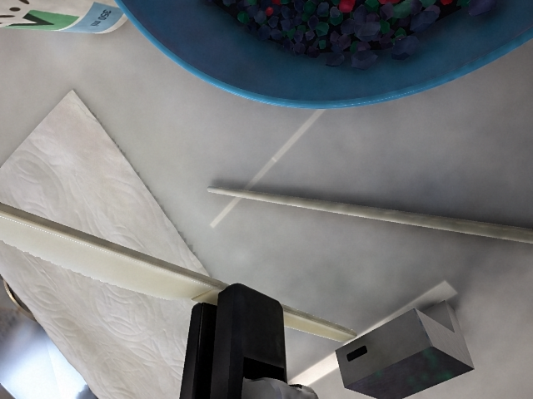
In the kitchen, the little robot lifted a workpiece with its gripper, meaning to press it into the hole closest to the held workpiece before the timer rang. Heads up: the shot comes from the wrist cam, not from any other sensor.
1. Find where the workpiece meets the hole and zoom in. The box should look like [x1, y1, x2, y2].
[290, 290, 390, 390]
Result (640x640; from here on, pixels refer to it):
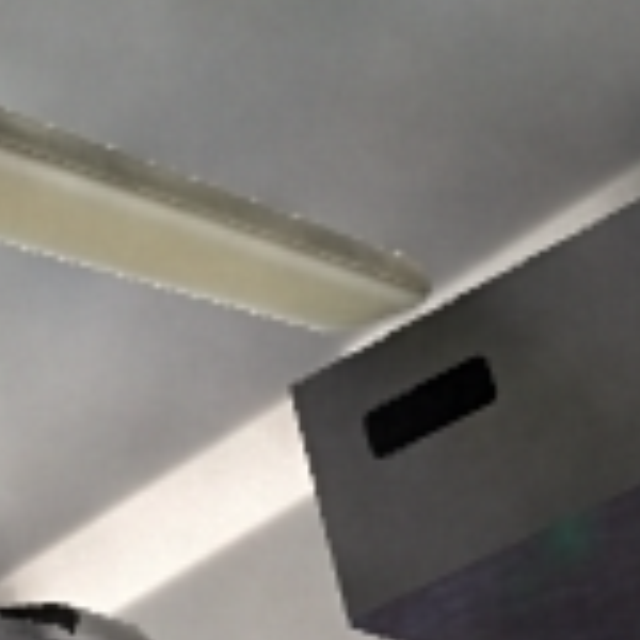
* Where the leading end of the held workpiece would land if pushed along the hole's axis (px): [392, 304]
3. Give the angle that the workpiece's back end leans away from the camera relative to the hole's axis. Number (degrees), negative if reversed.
-7
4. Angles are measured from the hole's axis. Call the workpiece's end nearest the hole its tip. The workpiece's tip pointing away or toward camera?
away
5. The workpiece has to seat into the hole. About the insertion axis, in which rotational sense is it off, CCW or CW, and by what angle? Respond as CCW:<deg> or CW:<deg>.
CW:6
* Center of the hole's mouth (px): [428, 407]
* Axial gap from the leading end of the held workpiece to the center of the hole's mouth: 1 mm
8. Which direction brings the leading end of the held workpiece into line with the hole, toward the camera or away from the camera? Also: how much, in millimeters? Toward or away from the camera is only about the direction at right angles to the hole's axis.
5 mm toward
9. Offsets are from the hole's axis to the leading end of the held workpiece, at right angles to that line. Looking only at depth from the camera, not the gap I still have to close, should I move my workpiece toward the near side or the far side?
Toward the near side.
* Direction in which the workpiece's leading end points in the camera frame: [0.68, 0.42, 0.60]
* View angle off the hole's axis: 37°
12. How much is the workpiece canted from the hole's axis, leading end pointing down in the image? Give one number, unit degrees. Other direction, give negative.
-4
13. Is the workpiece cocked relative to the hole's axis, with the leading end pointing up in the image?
Yes
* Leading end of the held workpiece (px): [386, 301]
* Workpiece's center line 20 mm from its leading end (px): [222, 248]
